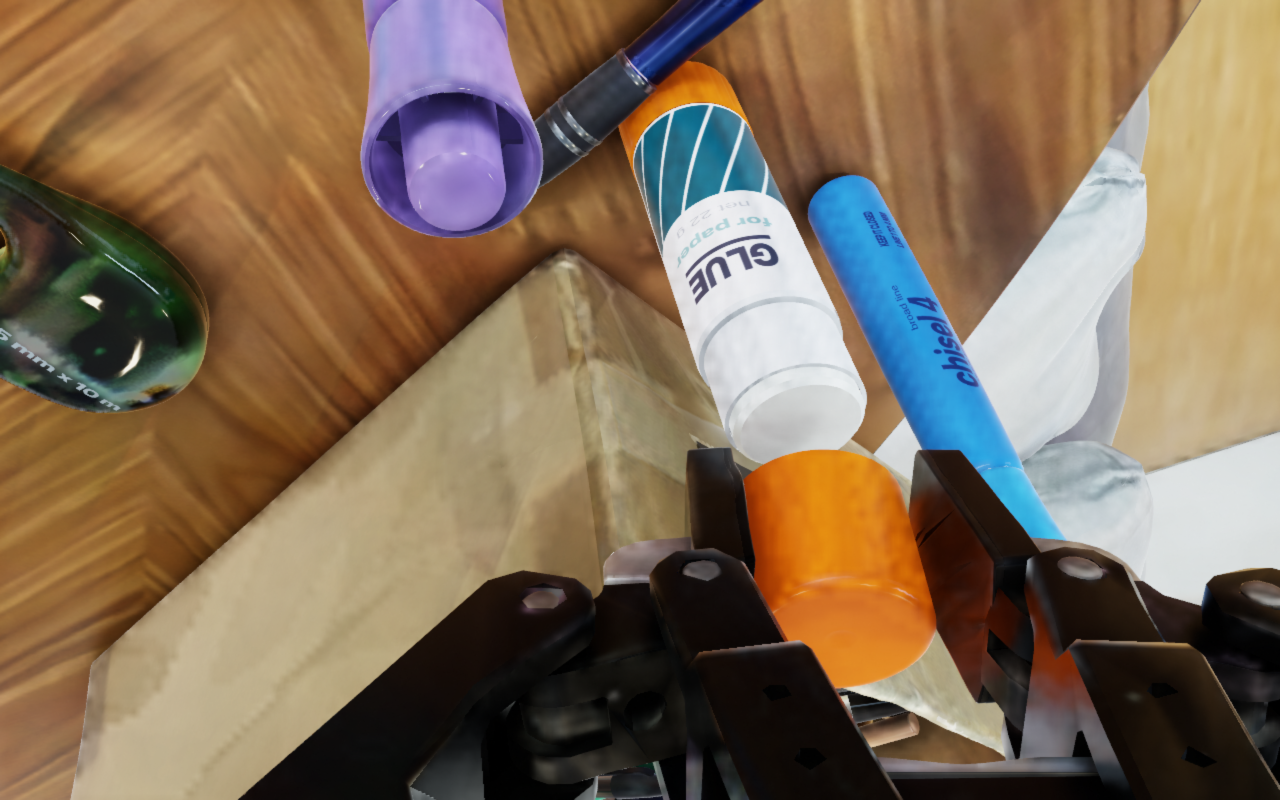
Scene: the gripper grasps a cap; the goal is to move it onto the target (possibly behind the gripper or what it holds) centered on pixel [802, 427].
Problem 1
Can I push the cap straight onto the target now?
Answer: No. Tilt the cap's tail end 8° to the right and 8° away from the viewer, pivoting on its leading end. Move the cap 2.6 mm to the right and 1.5 mm toward the viewer. Then slide it straight on.
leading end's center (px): (815, 507)
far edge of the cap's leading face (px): (833, 560)
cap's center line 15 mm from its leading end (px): (827, 583)
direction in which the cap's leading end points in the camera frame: [0.00, -0.67, 0.74]
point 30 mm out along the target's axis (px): (859, 576)
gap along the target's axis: 15.0 mm
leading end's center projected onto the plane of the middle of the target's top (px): (789, 438)
